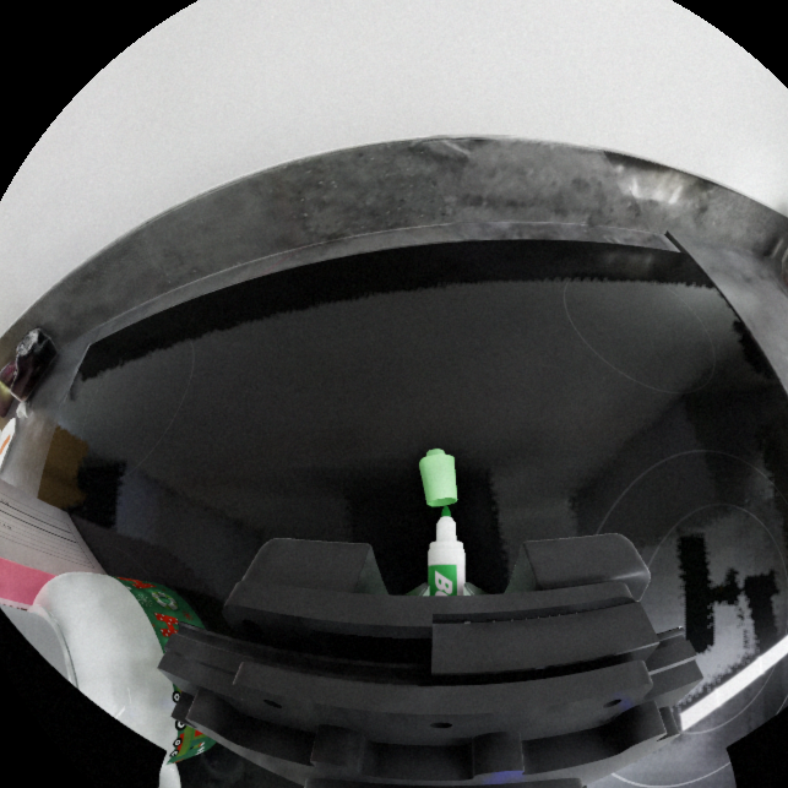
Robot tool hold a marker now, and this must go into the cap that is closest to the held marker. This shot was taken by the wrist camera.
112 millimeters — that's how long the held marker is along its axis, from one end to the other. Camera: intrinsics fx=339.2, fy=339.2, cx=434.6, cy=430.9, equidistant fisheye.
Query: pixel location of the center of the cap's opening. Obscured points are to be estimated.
(442, 502)
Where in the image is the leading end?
(446, 506)
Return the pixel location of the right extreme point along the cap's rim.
(456, 500)
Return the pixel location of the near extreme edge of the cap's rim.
(441, 498)
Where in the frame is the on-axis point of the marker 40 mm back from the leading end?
(446, 586)
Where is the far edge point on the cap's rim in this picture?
(442, 505)
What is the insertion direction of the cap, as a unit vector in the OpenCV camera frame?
[-0.13, -0.88, 0.46]
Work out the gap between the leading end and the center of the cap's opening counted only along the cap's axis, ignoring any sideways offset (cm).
0.3 cm
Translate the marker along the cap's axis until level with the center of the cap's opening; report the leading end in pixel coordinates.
(445, 500)
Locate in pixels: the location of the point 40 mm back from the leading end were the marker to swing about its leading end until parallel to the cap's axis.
(457, 585)
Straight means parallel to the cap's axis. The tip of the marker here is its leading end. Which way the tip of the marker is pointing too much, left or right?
It points too much to the right.
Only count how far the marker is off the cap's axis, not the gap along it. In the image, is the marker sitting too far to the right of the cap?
Yes
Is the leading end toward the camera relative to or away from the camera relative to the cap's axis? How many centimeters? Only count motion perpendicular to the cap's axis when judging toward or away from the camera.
Unclear from this view: probably between 0.9 cm toward and 0.2 cm away. A closer look or another angle would help.
